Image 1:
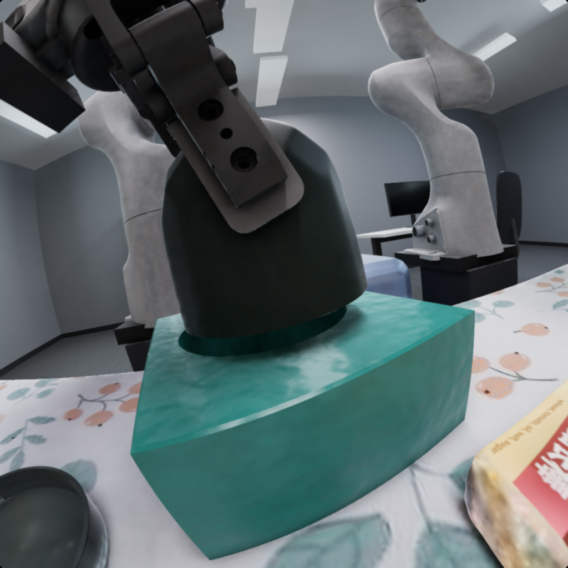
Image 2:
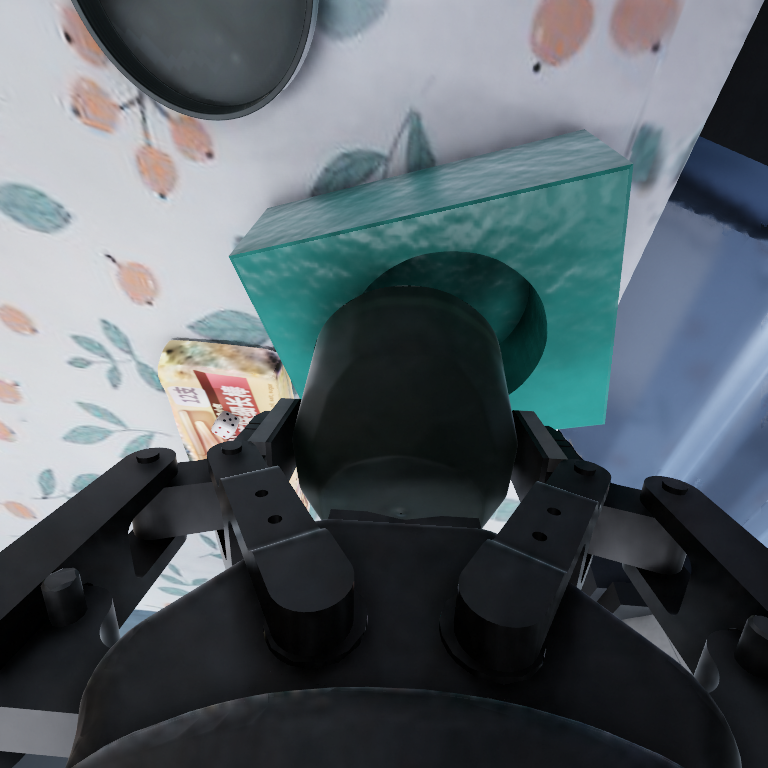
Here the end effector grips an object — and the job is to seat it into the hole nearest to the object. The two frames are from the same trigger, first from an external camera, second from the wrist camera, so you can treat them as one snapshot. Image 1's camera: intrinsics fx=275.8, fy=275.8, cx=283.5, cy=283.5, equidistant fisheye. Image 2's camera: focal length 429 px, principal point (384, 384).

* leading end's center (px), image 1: (274, 300)
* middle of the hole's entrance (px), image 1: (261, 319)
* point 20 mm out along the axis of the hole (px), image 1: (252, 278)
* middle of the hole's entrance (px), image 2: (445, 344)
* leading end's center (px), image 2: (406, 372)
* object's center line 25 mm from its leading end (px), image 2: (404, 413)
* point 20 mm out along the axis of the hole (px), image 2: (447, 375)
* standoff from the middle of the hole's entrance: 11.1 mm
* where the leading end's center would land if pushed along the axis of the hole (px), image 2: (406, 356)
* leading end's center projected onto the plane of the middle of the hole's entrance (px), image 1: (279, 325)
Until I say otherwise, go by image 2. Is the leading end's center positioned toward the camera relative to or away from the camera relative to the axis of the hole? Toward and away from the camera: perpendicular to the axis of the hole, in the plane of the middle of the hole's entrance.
away
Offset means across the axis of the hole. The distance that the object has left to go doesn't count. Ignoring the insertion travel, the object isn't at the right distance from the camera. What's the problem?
It's too far from the camera.
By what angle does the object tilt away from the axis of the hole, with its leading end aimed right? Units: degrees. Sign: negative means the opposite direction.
-1
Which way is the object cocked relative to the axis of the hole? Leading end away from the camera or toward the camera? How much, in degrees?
3° away
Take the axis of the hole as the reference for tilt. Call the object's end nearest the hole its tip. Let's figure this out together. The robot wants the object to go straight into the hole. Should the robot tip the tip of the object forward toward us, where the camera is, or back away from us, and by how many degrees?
Forward toward us, 3 degrees.
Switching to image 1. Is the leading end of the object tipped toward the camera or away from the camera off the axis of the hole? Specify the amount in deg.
0°
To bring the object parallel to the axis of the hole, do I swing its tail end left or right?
right
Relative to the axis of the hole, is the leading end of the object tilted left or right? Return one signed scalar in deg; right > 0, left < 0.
+3
